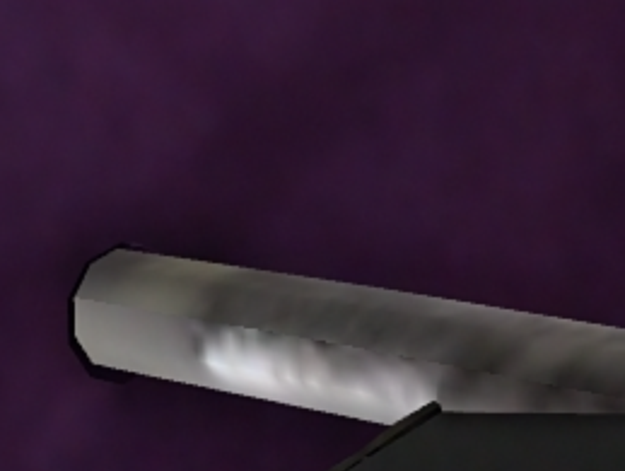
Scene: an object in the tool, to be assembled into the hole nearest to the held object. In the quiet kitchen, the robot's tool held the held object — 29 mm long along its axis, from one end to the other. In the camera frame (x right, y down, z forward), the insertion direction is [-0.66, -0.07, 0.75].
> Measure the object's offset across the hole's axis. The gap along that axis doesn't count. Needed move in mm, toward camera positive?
-1 mm
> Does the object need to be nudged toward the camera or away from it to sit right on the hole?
Away from it
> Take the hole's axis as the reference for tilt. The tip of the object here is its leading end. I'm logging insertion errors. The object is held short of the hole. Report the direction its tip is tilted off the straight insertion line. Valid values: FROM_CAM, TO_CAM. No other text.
TO_CAM
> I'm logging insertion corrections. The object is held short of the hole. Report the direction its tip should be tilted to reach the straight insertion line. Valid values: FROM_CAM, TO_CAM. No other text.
FROM_CAM
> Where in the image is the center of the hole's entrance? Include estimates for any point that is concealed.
(124, 312)
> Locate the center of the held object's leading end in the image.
(118, 308)
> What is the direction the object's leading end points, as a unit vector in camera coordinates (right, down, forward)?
[-0.70, -0.07, 0.71]
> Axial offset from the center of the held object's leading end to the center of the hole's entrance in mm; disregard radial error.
0 mm
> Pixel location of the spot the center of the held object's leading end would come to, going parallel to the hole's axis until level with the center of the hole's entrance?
(112, 307)
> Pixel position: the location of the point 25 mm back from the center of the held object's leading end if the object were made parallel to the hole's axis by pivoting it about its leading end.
(594, 406)
